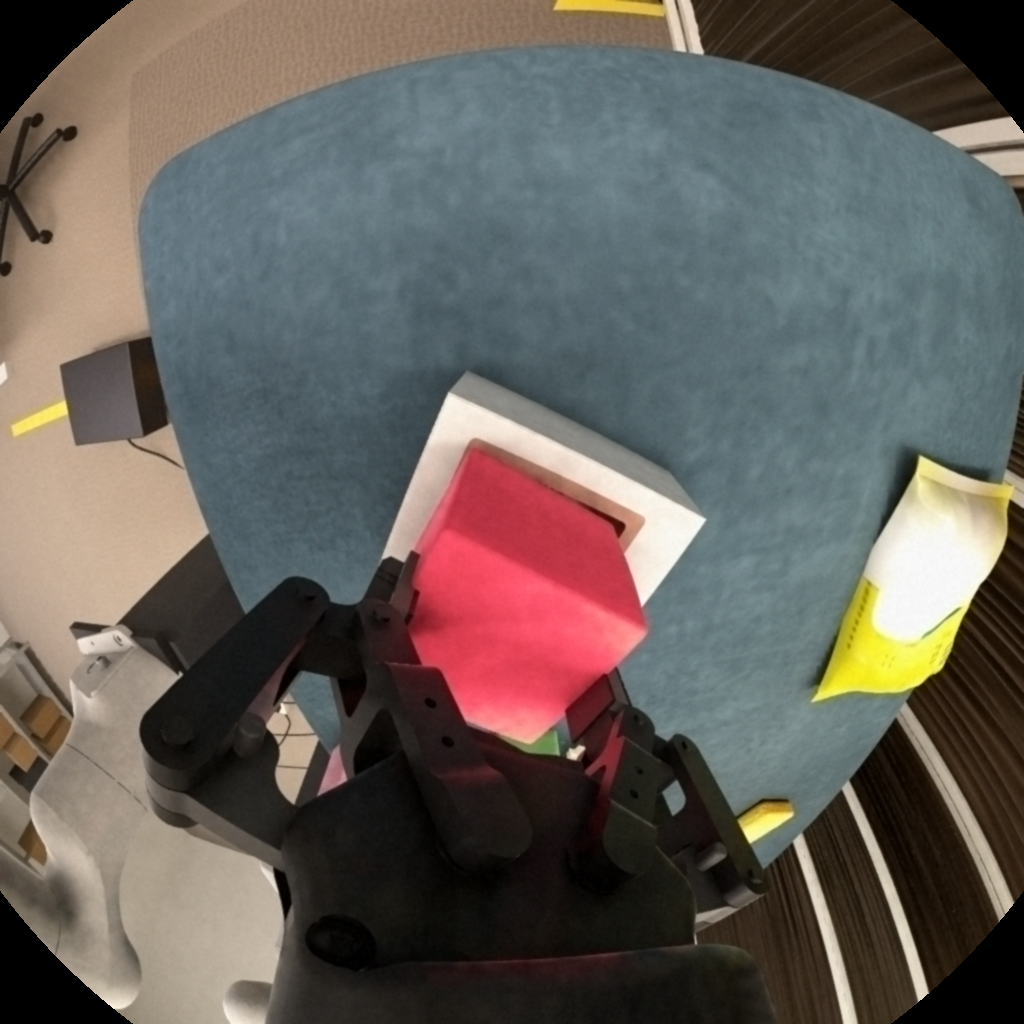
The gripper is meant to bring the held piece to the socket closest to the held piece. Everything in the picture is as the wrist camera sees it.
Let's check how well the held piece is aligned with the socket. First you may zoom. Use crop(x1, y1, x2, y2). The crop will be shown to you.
crop(310, 350, 720, 760)
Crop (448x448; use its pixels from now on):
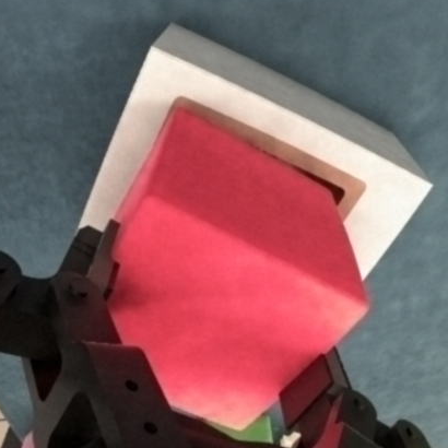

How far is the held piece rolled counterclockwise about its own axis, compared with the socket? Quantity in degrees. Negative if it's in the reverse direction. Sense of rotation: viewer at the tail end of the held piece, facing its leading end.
-5

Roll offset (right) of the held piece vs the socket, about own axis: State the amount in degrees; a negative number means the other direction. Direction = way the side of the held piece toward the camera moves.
5

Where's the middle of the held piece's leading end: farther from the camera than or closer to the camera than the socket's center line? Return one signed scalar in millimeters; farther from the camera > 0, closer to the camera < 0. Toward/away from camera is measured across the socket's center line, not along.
-5.6

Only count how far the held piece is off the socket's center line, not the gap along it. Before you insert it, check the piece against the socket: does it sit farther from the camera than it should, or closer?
Closer

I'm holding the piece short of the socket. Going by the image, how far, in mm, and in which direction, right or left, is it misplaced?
7.1 mm, left

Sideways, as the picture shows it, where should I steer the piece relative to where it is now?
Further right

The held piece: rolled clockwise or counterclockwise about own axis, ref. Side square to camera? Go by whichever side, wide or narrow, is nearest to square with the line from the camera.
clockwise
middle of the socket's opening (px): (230, 224)
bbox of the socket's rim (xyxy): [121, 115, 348, 310]
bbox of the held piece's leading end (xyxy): [103, 103, 332, 303]
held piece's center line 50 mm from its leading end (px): (206, 296)
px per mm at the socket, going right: 2.4
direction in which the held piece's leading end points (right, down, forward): [0.03, -0.45, 0.89]
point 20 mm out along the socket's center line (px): (229, 252)
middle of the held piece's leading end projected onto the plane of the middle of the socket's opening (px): (213, 212)
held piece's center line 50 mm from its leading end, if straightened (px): (207, 295)
